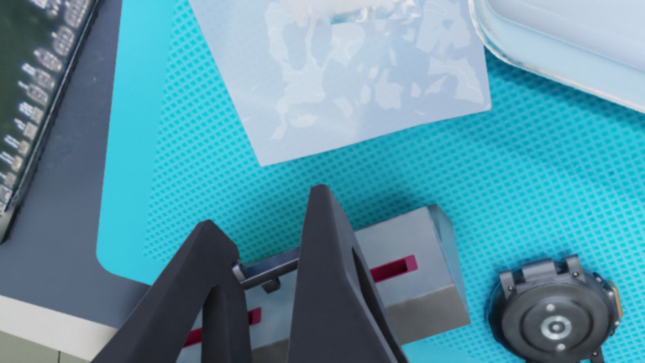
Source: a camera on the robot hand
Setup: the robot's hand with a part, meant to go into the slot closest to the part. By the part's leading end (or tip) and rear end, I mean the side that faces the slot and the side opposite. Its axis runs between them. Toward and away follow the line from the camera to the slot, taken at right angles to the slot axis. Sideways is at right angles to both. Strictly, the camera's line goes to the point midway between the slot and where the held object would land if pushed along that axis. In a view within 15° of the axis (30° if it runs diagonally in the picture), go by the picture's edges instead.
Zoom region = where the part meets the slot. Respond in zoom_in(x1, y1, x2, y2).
zoom_in(180, 143, 400, 363)
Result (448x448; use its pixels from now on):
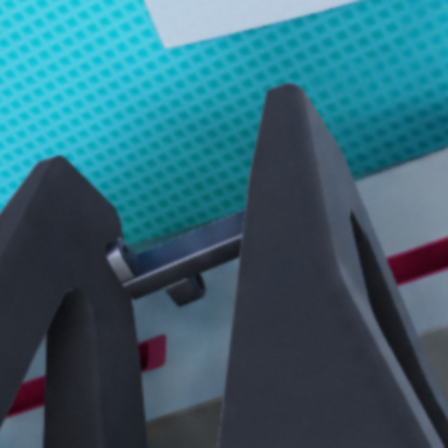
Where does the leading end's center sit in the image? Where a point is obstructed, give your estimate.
(251, 273)
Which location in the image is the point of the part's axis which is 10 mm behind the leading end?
(214, 221)
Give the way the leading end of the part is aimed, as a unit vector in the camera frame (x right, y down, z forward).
[0.41, 0.71, 0.57]
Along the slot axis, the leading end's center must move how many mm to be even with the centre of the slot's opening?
21.8 mm
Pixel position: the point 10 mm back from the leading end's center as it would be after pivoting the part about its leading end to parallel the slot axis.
(215, 221)
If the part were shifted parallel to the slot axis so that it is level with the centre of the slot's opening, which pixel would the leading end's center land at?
(319, 370)
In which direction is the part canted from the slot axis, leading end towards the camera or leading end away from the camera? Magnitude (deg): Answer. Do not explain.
0.4 deg towards
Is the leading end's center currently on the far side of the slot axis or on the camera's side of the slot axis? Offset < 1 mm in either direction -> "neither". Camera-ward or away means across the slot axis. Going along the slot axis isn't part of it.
camera's side
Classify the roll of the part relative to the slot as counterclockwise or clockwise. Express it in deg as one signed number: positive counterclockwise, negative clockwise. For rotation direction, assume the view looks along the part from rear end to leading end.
+2.8
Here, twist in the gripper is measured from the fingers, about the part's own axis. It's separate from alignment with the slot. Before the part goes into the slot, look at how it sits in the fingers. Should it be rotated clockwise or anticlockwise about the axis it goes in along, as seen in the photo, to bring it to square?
It should be rotated clockwise.
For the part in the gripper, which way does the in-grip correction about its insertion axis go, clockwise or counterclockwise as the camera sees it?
clockwise
